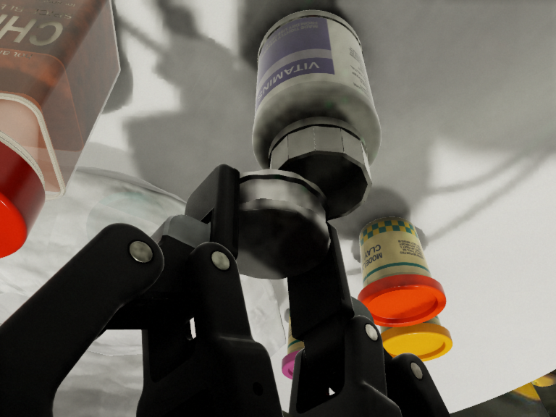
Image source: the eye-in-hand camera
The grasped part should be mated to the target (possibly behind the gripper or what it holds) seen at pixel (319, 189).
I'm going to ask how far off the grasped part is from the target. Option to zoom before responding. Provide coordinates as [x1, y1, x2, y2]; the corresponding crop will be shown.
[130, 30, 430, 330]
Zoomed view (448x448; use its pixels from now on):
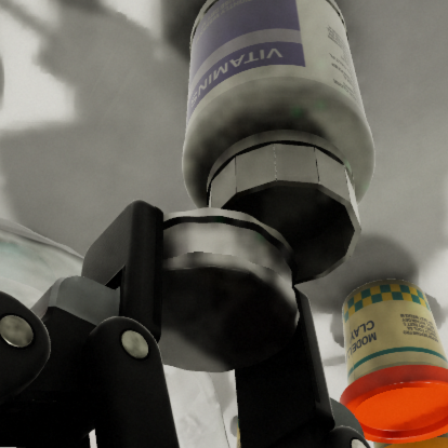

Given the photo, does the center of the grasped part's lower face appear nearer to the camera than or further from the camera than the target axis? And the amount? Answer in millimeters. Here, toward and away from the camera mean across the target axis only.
6.8 mm further

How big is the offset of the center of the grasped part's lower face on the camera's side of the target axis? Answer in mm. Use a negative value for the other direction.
-6.8
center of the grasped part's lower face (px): (208, 271)
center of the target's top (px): (283, 237)
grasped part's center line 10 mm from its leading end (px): (207, 306)
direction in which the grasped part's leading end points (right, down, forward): [0.02, -0.75, 0.66]

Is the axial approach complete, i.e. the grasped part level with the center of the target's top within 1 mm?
no
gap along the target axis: 3.4 mm
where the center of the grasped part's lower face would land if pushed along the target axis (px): (208, 260)
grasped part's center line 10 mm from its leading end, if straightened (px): (207, 306)
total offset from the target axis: 18.2 mm
